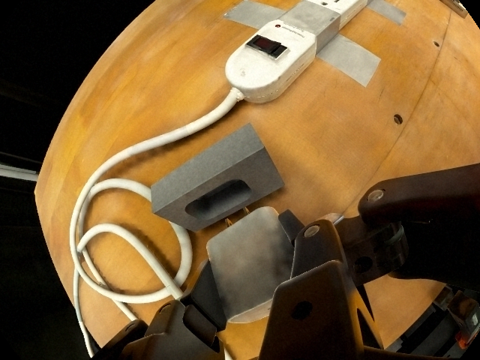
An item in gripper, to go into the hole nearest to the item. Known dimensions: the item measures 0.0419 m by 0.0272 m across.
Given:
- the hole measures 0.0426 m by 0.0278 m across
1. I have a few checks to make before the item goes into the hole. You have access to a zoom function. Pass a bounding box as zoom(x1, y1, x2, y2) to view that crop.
zoom(100, 90, 330, 320)
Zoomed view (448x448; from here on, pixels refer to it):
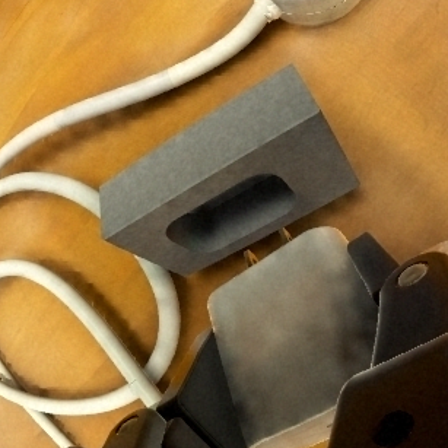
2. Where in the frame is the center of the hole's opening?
(232, 217)
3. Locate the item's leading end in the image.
(266, 242)
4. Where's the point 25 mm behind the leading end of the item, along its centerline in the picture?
(294, 307)
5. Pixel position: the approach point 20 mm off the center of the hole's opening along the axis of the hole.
(248, 272)
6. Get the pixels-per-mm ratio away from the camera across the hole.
1.7
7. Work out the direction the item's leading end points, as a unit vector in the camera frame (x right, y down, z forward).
[-0.30, -0.56, 0.77]
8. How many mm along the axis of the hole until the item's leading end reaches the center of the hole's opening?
12.9 mm
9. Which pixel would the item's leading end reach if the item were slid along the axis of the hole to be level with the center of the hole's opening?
(254, 208)
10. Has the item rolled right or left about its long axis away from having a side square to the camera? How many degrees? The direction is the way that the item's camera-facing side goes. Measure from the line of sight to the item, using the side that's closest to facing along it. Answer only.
16.1° left
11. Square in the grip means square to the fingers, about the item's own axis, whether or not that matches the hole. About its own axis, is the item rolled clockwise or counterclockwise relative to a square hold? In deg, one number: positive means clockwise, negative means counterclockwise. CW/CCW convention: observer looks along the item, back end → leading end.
0.1
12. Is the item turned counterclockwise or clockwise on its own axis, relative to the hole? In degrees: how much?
0.3° counterclockwise
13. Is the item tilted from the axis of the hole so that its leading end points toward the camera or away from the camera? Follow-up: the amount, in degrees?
14.4° away
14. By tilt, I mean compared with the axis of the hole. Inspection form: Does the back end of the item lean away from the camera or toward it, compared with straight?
The back end leans 14.4° toward the camera.
